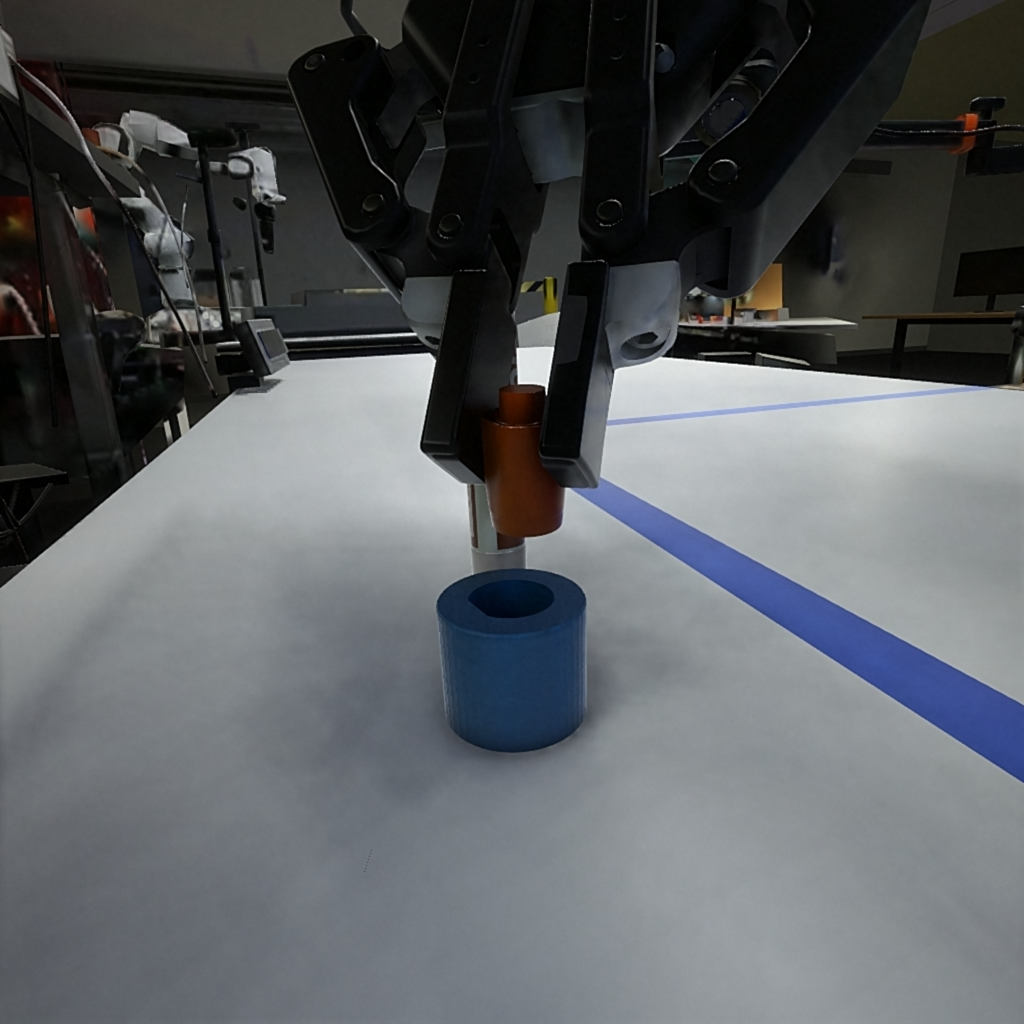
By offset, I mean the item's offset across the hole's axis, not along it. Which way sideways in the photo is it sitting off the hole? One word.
right
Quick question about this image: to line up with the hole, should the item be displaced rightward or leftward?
It should be displaced leftward.
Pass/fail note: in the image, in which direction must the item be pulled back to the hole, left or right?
Left
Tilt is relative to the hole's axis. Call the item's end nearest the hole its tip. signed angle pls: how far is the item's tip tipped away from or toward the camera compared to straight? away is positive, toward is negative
+5°
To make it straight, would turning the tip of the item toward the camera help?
Yes
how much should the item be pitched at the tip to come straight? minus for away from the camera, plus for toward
+5°
